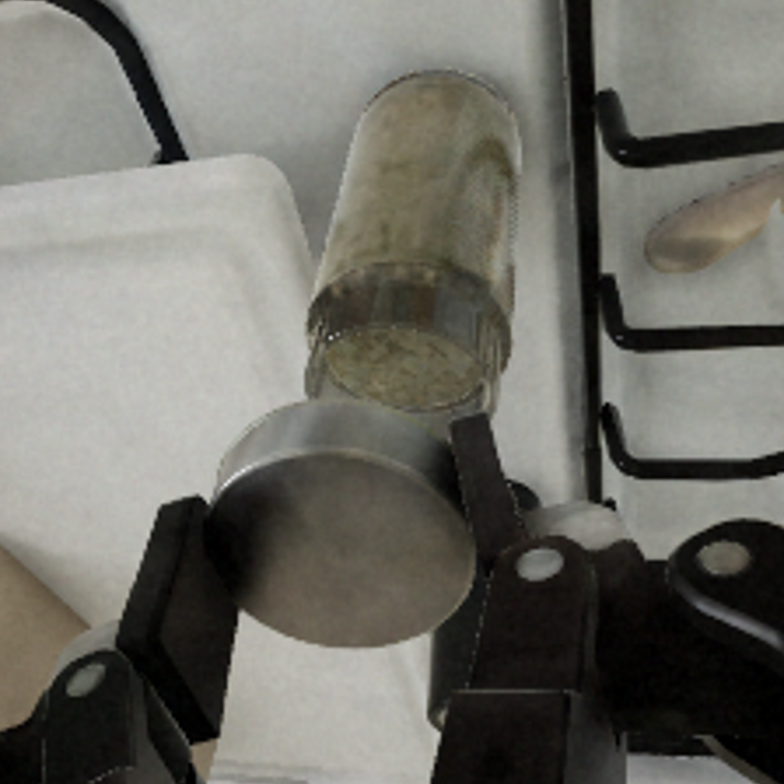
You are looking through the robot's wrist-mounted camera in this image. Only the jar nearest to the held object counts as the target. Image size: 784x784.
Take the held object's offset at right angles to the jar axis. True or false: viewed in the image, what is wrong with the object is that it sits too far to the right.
False
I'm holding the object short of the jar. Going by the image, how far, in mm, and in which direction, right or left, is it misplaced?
6.5 mm, left
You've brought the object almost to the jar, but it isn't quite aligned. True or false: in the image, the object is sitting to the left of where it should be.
True
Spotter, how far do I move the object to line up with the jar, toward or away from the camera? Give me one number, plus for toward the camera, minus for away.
-3.1 mm
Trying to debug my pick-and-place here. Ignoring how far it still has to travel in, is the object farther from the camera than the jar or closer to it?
Closer
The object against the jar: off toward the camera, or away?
toward the camera
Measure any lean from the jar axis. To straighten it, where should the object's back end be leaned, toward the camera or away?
It should be leaned away from the camera.
